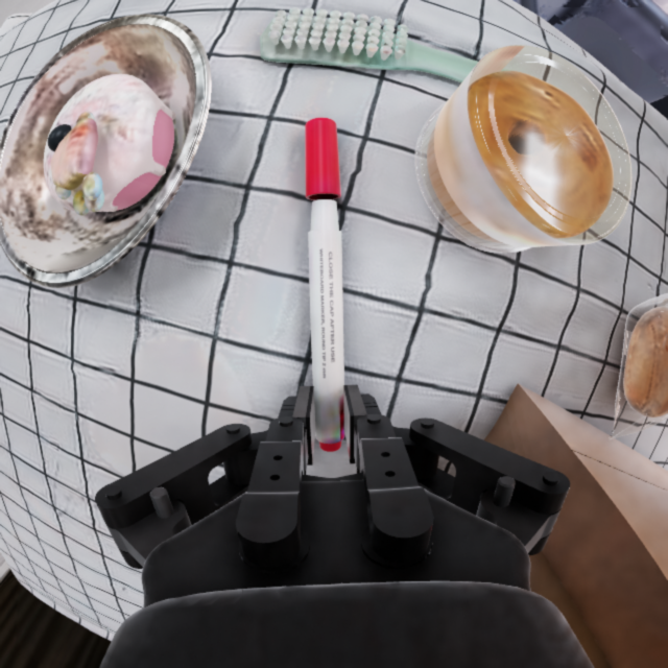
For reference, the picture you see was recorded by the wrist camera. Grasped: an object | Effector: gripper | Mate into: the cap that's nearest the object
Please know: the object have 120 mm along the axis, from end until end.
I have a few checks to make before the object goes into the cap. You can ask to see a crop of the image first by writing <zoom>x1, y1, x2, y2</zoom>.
<zoom>260, 160, 390, 290</zoom>
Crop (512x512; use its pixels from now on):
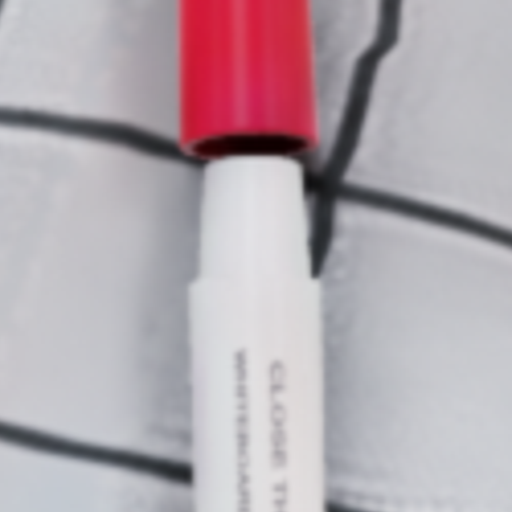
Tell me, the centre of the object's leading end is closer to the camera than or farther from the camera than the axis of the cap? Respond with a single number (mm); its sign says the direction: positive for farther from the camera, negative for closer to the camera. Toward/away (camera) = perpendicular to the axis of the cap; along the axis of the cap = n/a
1.6
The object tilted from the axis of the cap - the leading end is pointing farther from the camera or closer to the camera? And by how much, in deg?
farther, 1°
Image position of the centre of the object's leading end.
(252, 165)
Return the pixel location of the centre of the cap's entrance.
(249, 146)
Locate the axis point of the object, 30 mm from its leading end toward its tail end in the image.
(257, 420)
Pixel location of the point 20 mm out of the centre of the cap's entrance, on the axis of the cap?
(255, 316)
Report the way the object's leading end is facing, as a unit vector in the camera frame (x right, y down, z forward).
[-0.02, -0.98, -0.18]
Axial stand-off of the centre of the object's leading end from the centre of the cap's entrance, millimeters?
1.9 mm
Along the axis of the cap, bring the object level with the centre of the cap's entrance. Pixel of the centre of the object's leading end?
(251, 149)
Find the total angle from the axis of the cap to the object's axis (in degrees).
2°
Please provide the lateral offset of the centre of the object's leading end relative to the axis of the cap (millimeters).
1.6 mm
